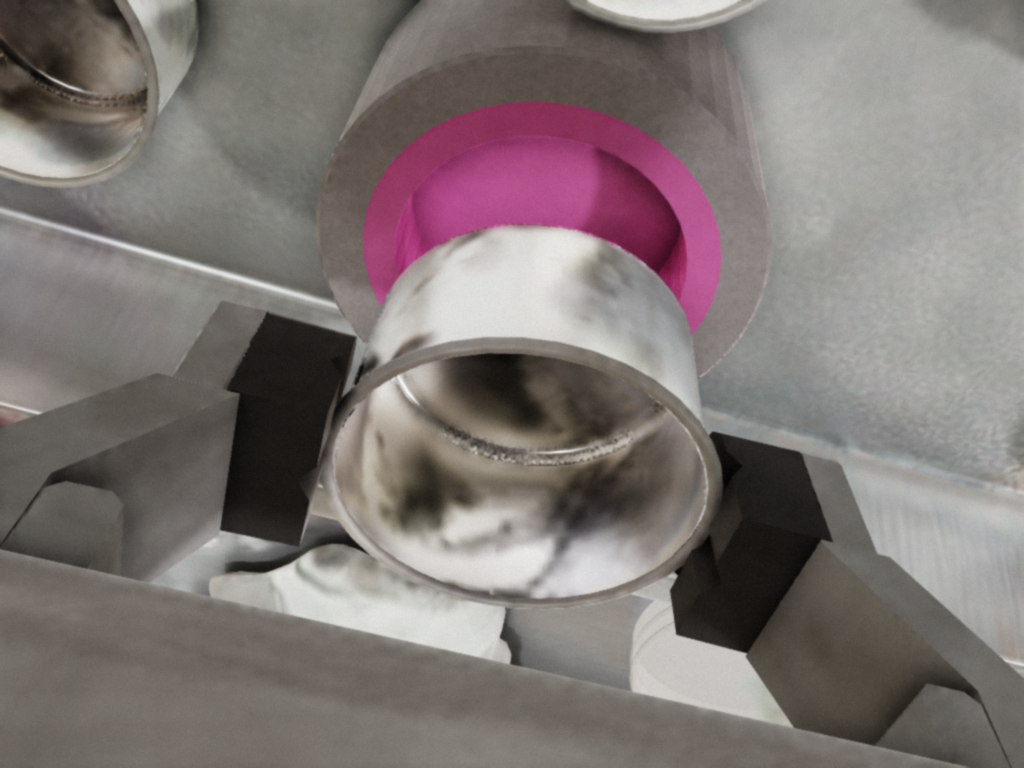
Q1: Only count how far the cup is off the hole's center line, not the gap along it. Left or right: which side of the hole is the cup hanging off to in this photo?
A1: right
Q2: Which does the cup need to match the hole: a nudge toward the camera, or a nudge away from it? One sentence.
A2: It needs a nudge away from the camera.
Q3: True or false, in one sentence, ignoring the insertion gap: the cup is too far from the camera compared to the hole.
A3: False, it is not too far from the camera.
